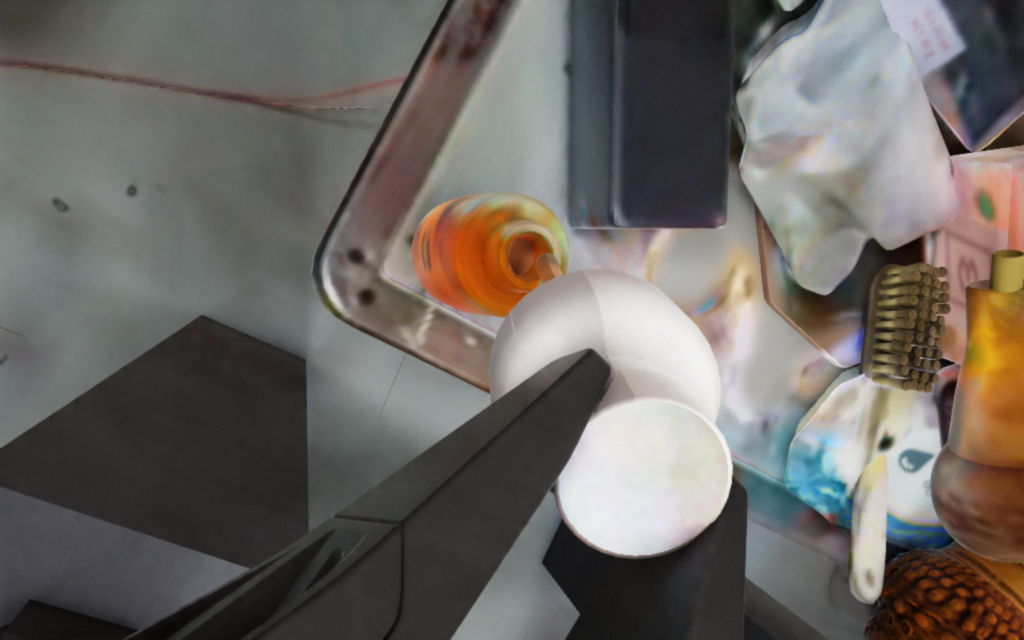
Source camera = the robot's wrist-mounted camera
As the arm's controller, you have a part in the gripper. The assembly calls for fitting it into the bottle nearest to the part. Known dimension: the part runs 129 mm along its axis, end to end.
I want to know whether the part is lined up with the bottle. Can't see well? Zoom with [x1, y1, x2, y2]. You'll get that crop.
[470, 180, 600, 310]
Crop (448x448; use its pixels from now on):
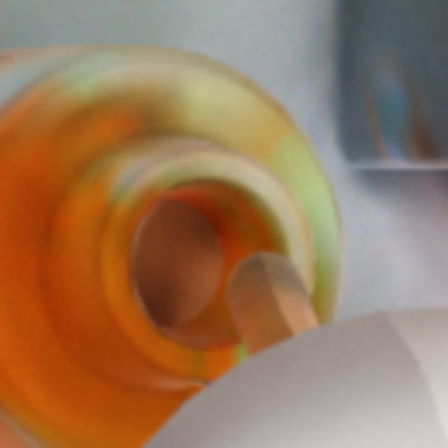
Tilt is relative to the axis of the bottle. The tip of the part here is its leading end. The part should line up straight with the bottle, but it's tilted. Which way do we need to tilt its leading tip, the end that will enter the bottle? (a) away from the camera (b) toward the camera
b
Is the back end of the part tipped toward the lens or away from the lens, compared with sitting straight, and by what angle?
Toward the lens, 13°
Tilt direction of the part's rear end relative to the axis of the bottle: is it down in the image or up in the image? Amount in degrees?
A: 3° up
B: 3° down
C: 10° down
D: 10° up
C
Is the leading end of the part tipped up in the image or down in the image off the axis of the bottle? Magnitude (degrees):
Up, 10°
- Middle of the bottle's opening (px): (210, 264)
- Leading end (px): (263, 288)
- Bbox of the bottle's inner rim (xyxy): [132, 181, 286, 347]
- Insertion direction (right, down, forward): [-0.28, -0.10, 0.95]
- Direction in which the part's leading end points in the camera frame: [-0.05, -0.27, 0.96]
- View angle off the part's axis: 12°
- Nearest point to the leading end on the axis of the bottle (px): (235, 265)
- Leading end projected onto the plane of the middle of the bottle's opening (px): (238, 287)
